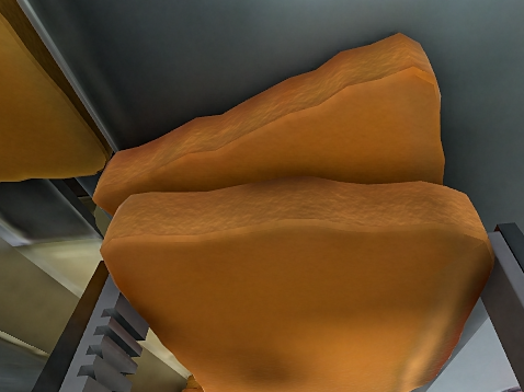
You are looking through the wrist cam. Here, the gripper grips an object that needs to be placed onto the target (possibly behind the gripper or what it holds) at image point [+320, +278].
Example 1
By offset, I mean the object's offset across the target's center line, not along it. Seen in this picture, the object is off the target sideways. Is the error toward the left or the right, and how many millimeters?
Toward the left, 3.0 mm

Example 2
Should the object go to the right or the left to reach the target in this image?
The right

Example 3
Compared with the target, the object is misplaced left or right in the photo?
Left

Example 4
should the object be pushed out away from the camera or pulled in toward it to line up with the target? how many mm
pulled in toward the camera, 9.6 mm

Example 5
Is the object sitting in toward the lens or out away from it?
out

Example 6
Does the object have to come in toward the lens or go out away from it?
in

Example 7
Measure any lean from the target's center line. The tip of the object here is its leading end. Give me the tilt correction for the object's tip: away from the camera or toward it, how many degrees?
Toward the camera, 4°

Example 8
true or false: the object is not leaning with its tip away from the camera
false
